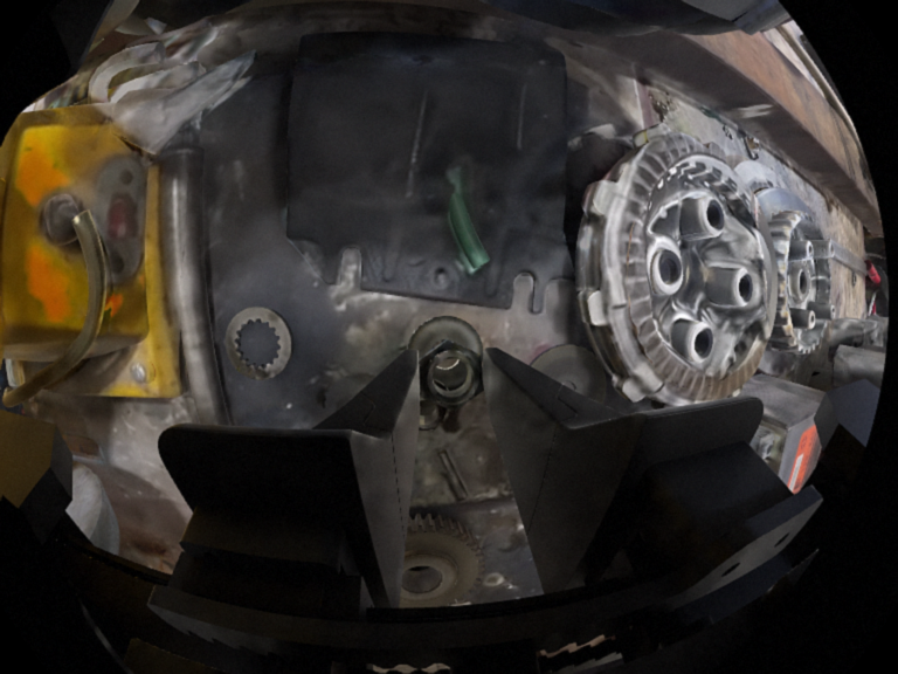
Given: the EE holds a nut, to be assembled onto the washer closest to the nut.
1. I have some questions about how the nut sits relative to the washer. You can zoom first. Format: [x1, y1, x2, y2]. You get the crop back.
[360, 270, 530, 440]
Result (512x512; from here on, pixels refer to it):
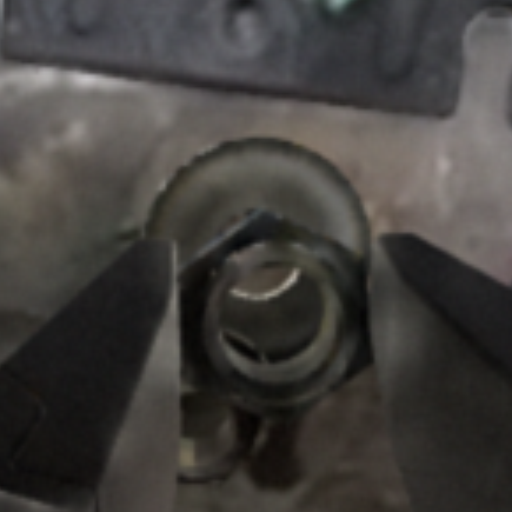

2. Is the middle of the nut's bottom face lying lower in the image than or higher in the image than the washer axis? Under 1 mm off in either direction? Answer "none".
lower

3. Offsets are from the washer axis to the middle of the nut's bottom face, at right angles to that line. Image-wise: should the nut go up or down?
Up

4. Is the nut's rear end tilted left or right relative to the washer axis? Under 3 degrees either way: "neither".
left

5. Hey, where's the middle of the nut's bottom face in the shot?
[270, 310]

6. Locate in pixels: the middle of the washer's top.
[259, 255]

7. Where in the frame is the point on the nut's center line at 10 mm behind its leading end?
[277, 326]

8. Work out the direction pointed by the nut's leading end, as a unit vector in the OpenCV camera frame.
[-0.08, -0.06, 1.00]

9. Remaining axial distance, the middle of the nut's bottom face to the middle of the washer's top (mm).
Unclear from nearly end-on: about 11 to 25 mm. A side view would help.

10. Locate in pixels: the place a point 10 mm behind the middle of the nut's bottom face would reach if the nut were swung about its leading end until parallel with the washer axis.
[287, 333]

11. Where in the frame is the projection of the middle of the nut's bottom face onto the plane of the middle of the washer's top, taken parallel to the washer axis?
[248, 280]
